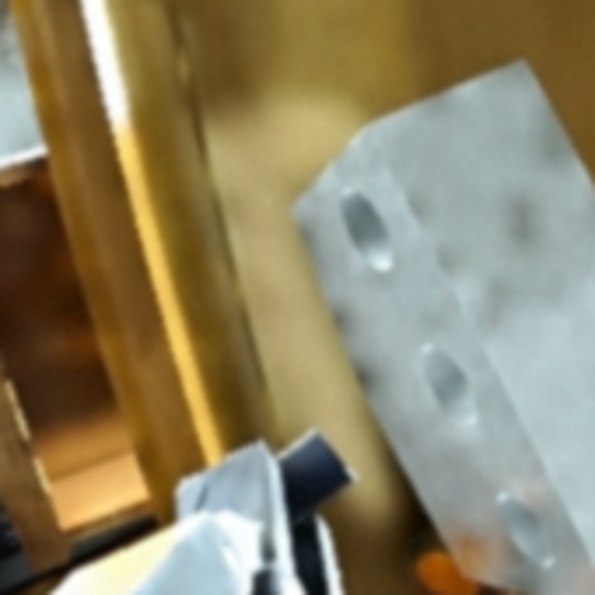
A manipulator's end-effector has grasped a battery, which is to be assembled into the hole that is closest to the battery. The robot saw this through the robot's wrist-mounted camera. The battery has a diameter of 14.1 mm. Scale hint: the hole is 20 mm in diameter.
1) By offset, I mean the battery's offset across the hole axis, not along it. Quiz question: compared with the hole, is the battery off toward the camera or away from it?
Away from it

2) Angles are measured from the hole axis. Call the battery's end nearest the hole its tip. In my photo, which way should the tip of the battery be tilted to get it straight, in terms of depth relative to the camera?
Away from the camera

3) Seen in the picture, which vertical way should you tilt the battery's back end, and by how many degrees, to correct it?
Up, 6°
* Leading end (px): (337, 453)
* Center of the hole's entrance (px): (448, 384)
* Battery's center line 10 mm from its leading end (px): (300, 480)
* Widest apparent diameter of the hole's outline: 89 px
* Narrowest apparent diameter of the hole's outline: 35 px
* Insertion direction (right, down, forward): [0.82, -0.45, 0.35]
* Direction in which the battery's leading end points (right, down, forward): [0.80, -0.59, 0.14]
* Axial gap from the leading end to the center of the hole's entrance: 29.0 mm
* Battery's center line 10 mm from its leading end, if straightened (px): (298, 476)
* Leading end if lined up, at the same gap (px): (341, 449)
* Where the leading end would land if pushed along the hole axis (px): (442, 389)
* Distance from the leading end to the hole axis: 4.7 mm
